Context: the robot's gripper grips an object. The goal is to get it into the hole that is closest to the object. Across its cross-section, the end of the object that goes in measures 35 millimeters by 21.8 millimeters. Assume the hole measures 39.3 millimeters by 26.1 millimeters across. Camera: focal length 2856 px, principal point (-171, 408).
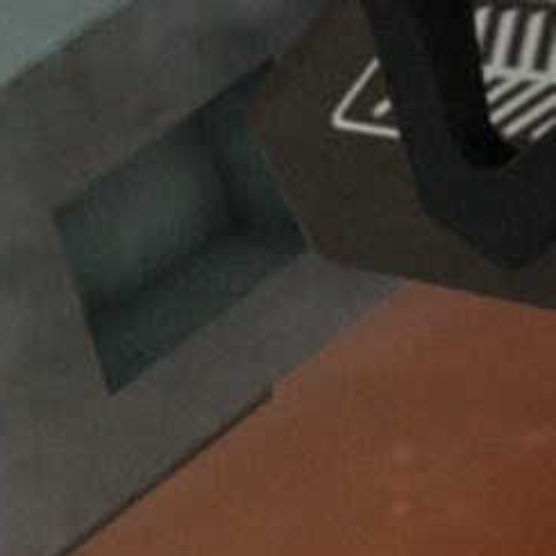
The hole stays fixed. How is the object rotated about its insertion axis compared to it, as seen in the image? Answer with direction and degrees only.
counterclockwise 14 degrees

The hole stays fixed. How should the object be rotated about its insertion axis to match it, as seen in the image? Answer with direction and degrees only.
clockwise 14 degrees

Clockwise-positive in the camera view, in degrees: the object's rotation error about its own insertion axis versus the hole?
-14°

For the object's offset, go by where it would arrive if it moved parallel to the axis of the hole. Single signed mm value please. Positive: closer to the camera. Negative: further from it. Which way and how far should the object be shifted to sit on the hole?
20

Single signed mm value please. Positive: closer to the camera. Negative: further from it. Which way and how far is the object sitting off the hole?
-20

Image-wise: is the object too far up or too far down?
Too far up
